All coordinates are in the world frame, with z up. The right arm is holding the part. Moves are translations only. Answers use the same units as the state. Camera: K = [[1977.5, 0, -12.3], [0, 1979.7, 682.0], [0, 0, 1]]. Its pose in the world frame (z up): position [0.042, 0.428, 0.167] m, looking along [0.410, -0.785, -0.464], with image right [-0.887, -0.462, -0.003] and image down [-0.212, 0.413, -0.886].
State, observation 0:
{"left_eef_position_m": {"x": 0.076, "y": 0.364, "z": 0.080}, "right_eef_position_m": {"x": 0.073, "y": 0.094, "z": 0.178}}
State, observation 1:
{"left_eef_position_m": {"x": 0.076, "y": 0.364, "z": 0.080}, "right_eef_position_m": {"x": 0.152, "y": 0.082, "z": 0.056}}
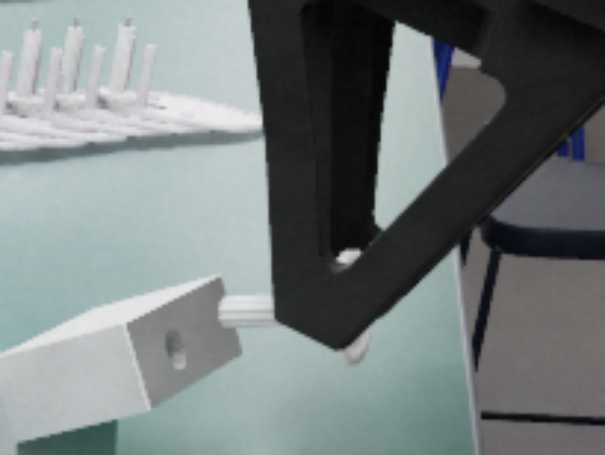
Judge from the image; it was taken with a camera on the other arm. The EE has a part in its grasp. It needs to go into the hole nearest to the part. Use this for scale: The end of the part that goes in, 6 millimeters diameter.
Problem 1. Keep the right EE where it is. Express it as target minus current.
{"x": 0.000, "y": 0.000, "z": 0.000}
